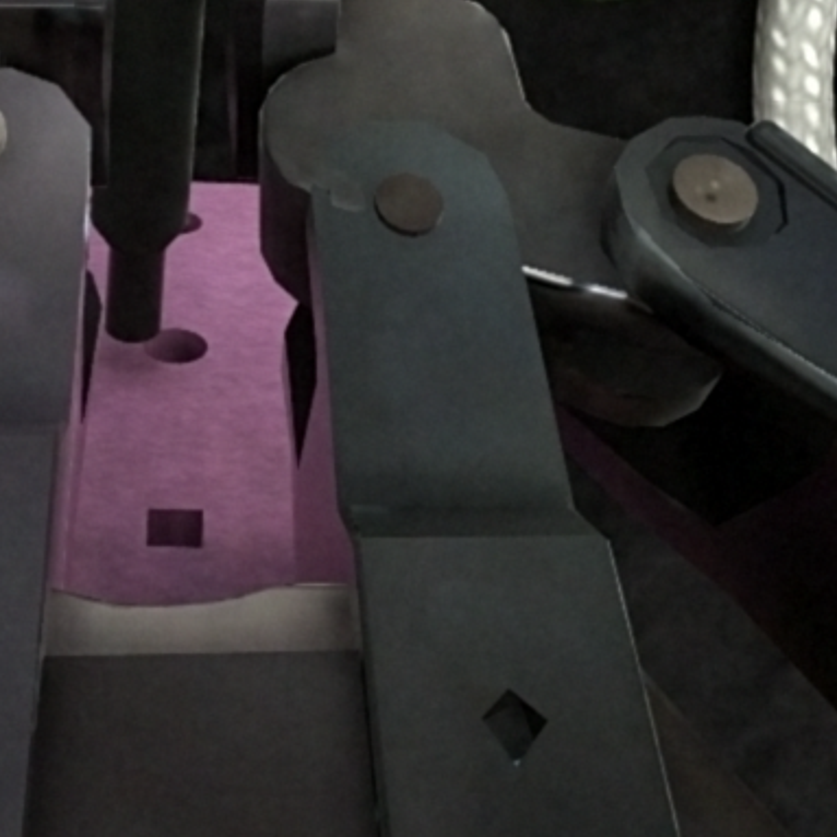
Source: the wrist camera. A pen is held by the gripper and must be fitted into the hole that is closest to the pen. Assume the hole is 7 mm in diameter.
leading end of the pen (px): (132, 325)
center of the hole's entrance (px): (175, 345)
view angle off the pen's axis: 54°
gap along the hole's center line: 4.1 mm
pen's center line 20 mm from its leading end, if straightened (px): (141, 148)
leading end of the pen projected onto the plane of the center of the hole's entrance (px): (130, 360)
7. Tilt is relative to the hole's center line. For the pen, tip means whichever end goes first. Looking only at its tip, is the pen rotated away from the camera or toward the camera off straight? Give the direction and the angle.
Away from the camera, 5°
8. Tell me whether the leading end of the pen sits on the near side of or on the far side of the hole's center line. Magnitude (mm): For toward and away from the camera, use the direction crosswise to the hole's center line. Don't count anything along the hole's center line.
3.2 mm to the near side
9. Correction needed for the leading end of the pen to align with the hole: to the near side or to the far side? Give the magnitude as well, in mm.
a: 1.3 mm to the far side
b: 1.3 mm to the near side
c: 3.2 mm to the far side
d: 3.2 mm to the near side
c
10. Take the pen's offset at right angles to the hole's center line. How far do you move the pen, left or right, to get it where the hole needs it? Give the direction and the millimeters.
4.7 mm right
